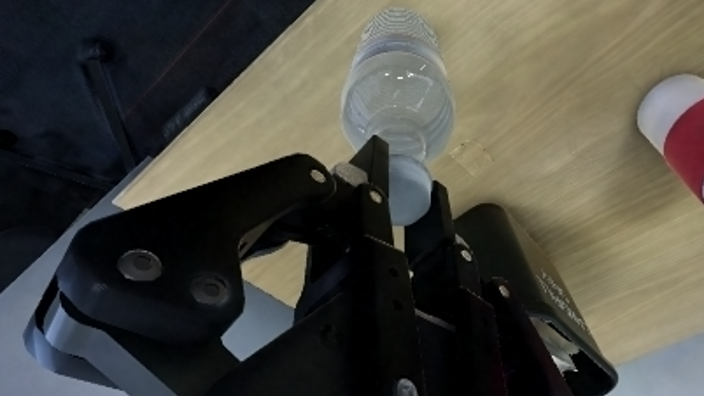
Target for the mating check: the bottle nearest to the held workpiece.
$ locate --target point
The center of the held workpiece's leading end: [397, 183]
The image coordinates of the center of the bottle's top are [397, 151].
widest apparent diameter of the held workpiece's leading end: 71 px
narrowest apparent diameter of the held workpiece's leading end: 56 px
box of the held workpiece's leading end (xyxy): [361, 153, 432, 209]
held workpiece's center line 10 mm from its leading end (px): [396, 199]
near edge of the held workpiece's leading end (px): [397, 153]
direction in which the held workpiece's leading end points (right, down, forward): [-0.03, -0.65, 0.76]
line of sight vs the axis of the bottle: 29.4 deg
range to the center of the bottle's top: 17.8 cm
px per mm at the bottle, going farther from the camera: 1.9
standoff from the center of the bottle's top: 26.0 mm
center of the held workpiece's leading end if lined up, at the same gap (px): [397, 183]
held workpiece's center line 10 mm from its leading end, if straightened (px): [397, 198]
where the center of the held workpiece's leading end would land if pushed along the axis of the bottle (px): [398, 152]
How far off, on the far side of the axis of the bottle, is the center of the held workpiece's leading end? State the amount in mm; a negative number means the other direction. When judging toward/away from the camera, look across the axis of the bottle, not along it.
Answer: 0.3
